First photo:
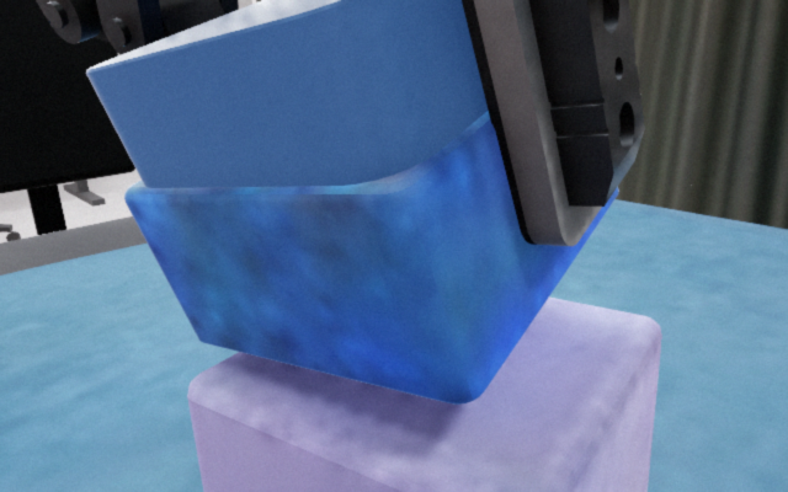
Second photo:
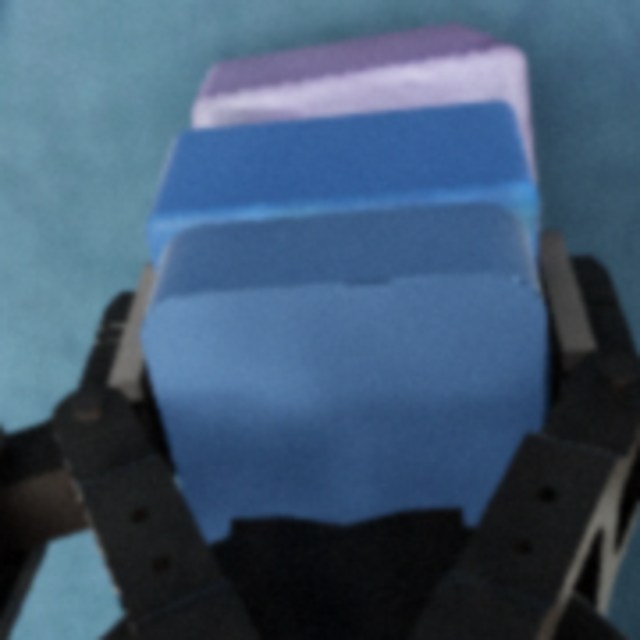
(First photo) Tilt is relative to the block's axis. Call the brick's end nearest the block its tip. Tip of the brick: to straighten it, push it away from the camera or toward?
Toward
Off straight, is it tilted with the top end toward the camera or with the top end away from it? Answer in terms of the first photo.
Top toward
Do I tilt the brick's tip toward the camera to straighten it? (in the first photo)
Yes.
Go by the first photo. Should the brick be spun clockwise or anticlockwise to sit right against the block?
anticlockwise
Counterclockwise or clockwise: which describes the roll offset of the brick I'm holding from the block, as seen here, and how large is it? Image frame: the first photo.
Clockwise, 2°.
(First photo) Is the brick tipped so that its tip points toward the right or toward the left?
Its tip points toward the right.
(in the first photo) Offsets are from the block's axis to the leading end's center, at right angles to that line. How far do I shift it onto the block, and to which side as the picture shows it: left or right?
4.9 mm to the right
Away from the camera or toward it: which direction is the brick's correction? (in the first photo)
Toward the camera.
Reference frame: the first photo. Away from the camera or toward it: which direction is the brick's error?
Away from the camera.
